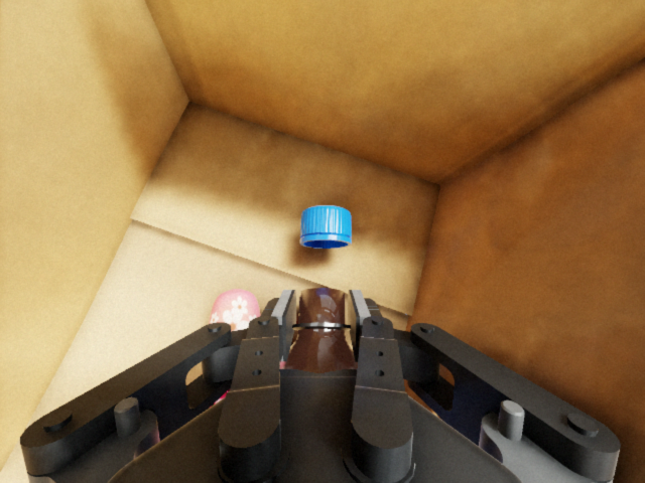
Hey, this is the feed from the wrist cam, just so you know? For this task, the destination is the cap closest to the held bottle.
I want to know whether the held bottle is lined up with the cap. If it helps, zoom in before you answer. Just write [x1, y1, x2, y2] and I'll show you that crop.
[270, 190, 450, 370]
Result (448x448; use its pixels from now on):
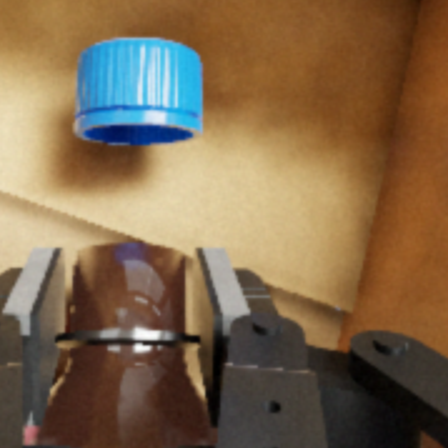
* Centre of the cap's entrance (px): (138, 134)
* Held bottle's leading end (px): (129, 255)
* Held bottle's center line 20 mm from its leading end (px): (128, 348)
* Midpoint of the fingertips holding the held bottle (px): (128, 298)
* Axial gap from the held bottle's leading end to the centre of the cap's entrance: 27.8 mm
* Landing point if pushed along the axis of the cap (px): (130, 135)
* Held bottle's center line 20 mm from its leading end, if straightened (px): (128, 347)
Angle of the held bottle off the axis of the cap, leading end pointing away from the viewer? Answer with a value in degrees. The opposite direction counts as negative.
+12.3
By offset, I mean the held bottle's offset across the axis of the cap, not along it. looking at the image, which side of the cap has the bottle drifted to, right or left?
left
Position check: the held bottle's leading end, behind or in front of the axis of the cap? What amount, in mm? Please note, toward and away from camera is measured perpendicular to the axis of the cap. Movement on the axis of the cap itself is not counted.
Hard to tell from this view: probably between 9.0 mm in front and 5.0 mm behind. I'd look again from closer, or from another side.
